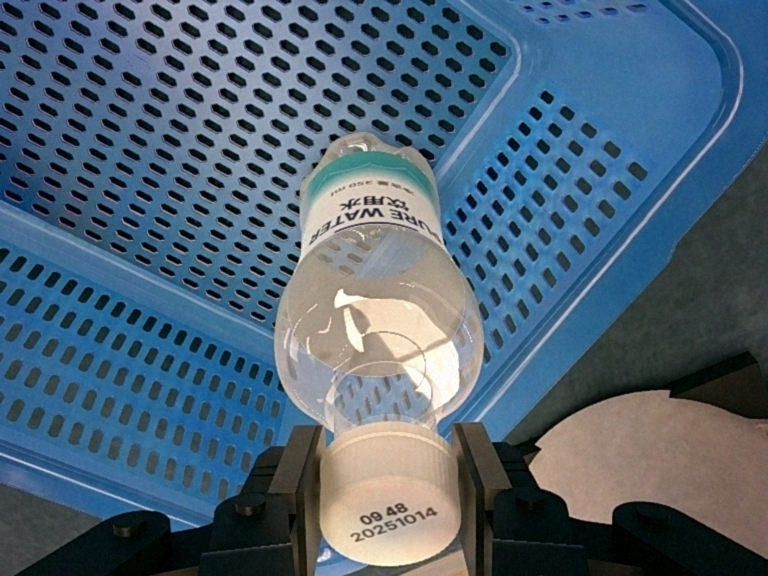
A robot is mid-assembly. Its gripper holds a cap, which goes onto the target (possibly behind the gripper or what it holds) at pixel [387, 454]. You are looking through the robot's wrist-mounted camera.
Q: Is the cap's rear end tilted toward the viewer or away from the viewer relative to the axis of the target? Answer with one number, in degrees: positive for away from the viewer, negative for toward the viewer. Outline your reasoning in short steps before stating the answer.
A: If it were straight, the cap would be seen about 46° from end-on
It's seen about 50° from end-on
Its rear end leans 50 - 46 = 4° away from the viewer, so its leading end points toward the viewer
So: +4
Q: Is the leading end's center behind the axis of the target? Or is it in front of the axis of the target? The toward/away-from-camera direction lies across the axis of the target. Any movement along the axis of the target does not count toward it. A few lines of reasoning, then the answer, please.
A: Leading end at [388, 469], target at [387, 454]
Gap along the axis ≈ 6.9 mm
Pushed straight on, it lands at [387, 446]
Its miss has a component of 8.0 px toward the viewer
Scale that way ≈ 3.19 px/mm
Offset = 8.0 / 3.19 = 2.5 mm
So: in front
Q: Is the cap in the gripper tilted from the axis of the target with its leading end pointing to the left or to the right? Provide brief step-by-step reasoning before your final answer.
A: Leading end at [388, 469]
10 mm back along its center line: [390, 507]
If it were straight, that would be at [391, 504]
The difference has a component of 1.5 px to the left
At about 4.79 px/mm, that's 1.5 / 4.79 = 0.3 mm
Its rear end leans asin(0.3 / 10) = 2° that way, so its leading end points to the right
So: right
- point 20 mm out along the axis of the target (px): [392, 524]
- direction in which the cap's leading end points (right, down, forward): [-0.02, -0.57, 0.82]
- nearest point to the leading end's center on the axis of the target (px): [388, 477]
